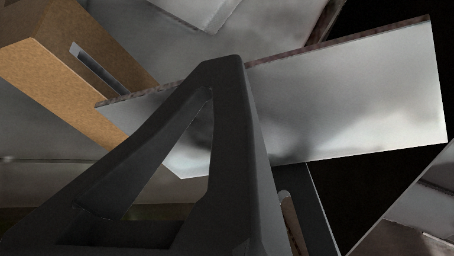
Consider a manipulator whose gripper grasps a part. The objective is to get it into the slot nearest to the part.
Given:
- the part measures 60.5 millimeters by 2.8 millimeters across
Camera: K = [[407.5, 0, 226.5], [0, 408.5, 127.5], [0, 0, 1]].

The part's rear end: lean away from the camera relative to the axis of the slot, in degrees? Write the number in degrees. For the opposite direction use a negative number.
2
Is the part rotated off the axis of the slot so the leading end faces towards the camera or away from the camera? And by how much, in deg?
Towards, 2 degrees
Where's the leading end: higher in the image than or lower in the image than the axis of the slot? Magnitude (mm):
Lower, 20.2 mm
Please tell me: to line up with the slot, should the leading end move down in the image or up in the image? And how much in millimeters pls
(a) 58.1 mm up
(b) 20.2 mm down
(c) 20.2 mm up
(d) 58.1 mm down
c
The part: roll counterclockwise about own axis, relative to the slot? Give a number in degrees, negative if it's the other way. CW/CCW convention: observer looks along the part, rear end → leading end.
-1
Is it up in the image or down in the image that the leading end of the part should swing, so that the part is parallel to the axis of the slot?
Up
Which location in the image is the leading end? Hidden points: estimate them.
(143, 145)
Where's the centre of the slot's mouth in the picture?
(131, 99)
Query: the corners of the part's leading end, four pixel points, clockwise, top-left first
(96, 102), (182, 173), (181, 179), (94, 108)
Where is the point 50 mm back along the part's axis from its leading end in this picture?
(249, 125)
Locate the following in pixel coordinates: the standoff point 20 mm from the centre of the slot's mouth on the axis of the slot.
(169, 91)
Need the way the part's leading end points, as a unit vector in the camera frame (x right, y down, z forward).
[-0.88, 0.17, 0.44]
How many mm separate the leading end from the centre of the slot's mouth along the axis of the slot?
2.2 mm
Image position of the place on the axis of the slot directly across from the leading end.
(135, 98)
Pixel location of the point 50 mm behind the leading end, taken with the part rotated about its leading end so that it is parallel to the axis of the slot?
(248, 129)
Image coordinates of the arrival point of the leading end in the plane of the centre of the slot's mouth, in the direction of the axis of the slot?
(139, 145)
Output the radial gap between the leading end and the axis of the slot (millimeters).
20.2 mm
